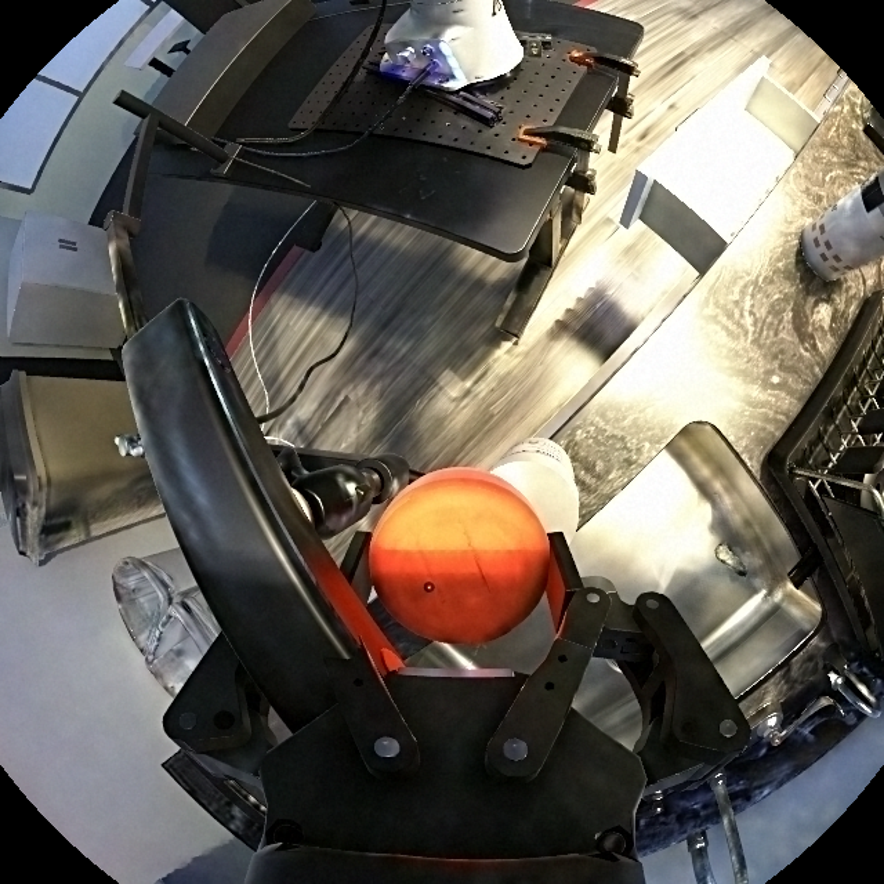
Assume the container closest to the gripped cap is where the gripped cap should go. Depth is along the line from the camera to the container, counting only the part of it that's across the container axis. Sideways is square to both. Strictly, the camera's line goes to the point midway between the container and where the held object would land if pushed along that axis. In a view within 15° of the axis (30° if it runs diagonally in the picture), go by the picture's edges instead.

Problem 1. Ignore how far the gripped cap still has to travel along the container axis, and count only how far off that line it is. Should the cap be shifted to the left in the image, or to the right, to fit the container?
It should be shifted to the right.
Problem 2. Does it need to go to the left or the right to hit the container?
right
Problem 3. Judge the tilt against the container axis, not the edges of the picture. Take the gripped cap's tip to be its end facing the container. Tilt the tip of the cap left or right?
Right
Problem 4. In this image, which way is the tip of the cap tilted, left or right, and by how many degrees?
Left, 12 degrees
